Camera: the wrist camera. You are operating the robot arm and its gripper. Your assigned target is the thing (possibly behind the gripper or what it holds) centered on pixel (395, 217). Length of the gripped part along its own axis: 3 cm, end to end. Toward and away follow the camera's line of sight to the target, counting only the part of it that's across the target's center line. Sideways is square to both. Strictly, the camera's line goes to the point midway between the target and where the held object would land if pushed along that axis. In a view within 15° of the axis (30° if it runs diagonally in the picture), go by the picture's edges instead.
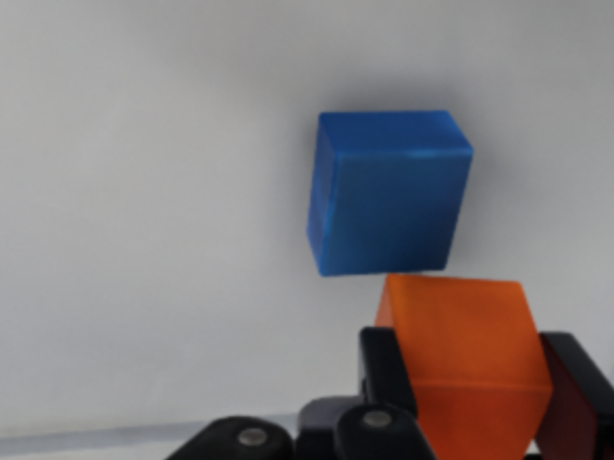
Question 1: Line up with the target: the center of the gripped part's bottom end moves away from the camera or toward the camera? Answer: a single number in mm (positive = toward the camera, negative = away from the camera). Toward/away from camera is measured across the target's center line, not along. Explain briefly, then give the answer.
Leading end at [438, 324], target at [395, 217]
Gap along the axis ≈ 11.1 mm
Pushed straight on, it lands at [423, 291]
Its miss has a component of 79.2 px away from the camera
Scale that way ≈ 3.3 px/mm
Offset = 79.2 / 3.3 = 24.0 mm
Answer: 24.0
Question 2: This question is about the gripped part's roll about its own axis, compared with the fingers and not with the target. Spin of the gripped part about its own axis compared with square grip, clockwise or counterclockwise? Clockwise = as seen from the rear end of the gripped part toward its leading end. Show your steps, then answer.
Across its leading end, its midline runs from [373, 320] to [503, 328]
Square in the fingers, that would run from [373, 324] to [504, 323]
So it's rolled about 5° clockwise
Answer: Clockwise
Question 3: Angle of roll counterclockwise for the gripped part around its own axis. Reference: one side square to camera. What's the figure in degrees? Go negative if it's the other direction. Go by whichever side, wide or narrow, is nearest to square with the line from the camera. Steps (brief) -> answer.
Across its leading end, its midline runs from [373, 320] to [503, 328]
Square to the camera, that would run from [374, 336] to [505, 311]
So it's rolled about 21° clockwise
Answer: -21
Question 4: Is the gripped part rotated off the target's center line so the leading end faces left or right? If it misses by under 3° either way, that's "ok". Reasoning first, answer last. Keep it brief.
Leading end at [438, 324]
30 mm back along its center line: [462, 435]
If it were straight, that would be at [488, 429]
The difference has a component of 25.9 px left
At about 5.21 px/mm, that's 25.9 / 5.21 = 5.0 mm
Its rear end leans asin(5.0 / 30) = 10° that way, so its leading end points right
Answer: Right
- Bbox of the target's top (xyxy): [319, 148, 478, 280]
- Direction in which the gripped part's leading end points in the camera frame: [0.01, -0.66, 0.76]
